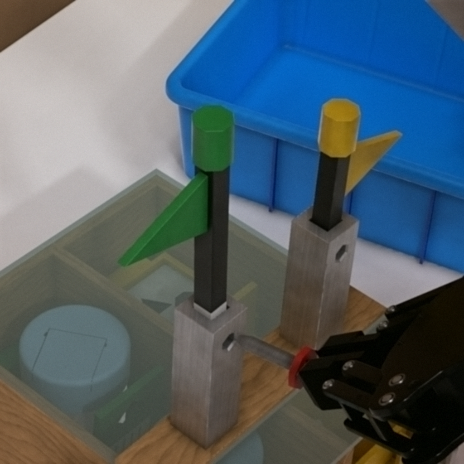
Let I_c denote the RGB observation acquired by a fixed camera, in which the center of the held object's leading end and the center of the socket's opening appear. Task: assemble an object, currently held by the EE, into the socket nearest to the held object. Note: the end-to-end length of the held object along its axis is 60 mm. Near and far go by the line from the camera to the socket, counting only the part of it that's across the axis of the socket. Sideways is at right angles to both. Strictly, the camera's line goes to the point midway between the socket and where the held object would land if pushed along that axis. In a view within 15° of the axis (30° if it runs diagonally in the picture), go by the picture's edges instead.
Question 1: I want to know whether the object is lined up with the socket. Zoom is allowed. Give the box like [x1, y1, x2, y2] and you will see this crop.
[190, 280, 310, 400]
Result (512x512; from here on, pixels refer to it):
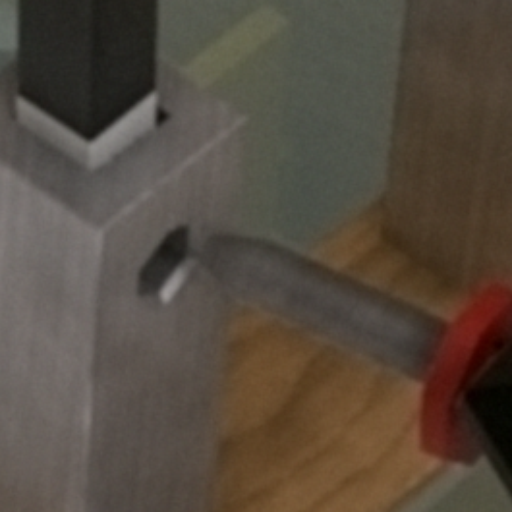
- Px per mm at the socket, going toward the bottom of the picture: 11.2
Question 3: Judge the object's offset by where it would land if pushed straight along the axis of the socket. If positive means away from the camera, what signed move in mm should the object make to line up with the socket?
+5.1 mm
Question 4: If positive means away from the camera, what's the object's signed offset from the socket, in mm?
-5.1 mm
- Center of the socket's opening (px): (167, 265)
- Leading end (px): (207, 248)
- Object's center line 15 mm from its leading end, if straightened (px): (336, 335)
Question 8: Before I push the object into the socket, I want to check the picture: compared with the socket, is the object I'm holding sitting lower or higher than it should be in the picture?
higher
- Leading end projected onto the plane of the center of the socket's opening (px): (167, 222)
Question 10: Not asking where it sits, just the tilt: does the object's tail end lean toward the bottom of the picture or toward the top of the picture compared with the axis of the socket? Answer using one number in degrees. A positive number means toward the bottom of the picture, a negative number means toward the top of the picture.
-9
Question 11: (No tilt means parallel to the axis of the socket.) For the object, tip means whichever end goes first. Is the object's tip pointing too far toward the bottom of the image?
Yes
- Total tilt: 9°
